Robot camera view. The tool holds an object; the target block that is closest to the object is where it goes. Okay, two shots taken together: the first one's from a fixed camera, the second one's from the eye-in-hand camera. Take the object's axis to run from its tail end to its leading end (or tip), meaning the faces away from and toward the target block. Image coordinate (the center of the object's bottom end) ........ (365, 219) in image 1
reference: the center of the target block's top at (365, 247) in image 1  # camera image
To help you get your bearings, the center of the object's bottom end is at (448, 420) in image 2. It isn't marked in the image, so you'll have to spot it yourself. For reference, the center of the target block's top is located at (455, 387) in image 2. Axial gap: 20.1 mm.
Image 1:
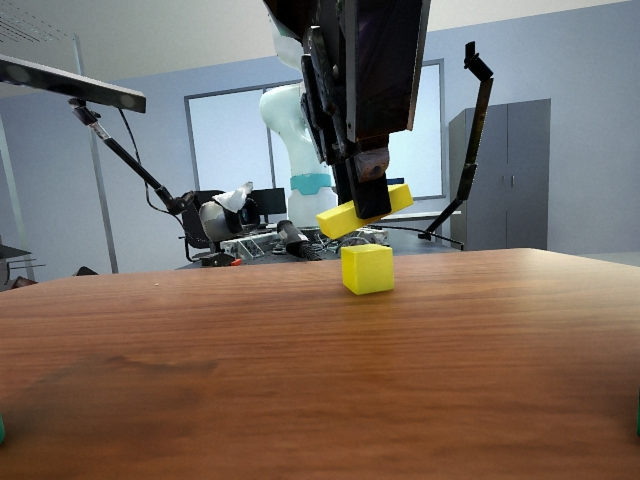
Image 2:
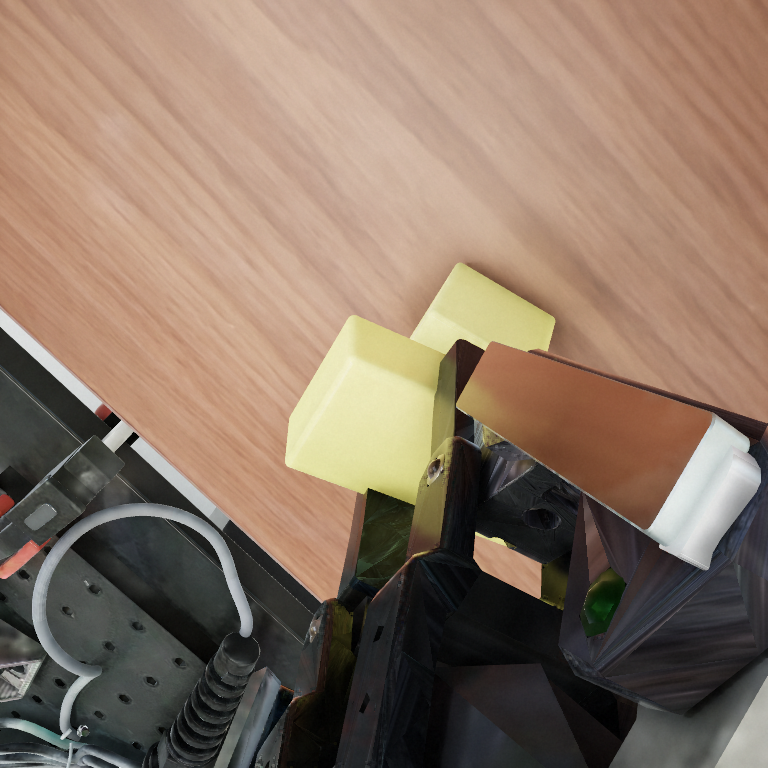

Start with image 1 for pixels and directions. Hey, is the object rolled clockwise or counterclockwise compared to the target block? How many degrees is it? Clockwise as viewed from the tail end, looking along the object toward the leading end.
2° clockwise
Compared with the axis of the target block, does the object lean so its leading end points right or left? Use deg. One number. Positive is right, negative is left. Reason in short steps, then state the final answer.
Leading end at (365, 219)
10 mm back along its center line: (361, 206)
If it were straight, that would be at (365, 205)
The difference has a component of 3.8 px left
At about 1.47 px/mm, that's 3.8 / 1.47 = 2.6 mm
Its tail end leans asin(2.6 / 10) = 15° that way, so its leading end points right
Answer: 15
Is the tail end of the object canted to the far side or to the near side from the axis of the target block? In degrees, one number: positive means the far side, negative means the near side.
-12
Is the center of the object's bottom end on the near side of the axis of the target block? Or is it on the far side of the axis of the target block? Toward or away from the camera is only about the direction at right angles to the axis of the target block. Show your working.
Image 1: leading end at (365, 219), target block at (365, 247)
Image 2: leading end at (448, 420), target block at (455, 387)
Let g be the gap along the axis, d the offset away from image 1's camera, and s the offset to the right in image 1
s ≈ 1.7 mm
In image 1 it looks 19.2 mm out along the axis: 0.99 g + 0.15 d = 19.2
In image 2 it looks 6.8 mm out along the axis: 0.55 g + 0.7 d - 0.47 s = 6.8
Solving: g = 20.1 mm, d = -5.0 mm
Answer: near side
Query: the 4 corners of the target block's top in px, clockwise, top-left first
(339, 247), (374, 243), (393, 247), (353, 252)
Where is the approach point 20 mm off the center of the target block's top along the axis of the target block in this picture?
(363, 219)
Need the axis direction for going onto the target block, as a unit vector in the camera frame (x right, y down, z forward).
[0.08, 0.99, 0.11]
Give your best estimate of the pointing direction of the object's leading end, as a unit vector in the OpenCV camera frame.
[0.36, 0.90, 0.24]
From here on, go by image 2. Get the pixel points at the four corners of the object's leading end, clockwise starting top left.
(350, 310), (605, 422), (529, 511), (287, 418)
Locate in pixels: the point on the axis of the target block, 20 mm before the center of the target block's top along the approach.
(435, 435)
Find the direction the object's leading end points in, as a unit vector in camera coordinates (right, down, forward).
[-0.04, -0.58, 0.81]
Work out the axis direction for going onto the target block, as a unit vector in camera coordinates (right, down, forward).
[0.28, -0.50, 0.82]
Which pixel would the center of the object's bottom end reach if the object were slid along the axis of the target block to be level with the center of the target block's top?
(467, 373)
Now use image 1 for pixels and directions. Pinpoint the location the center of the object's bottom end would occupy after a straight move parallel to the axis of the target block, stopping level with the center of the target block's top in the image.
(367, 248)
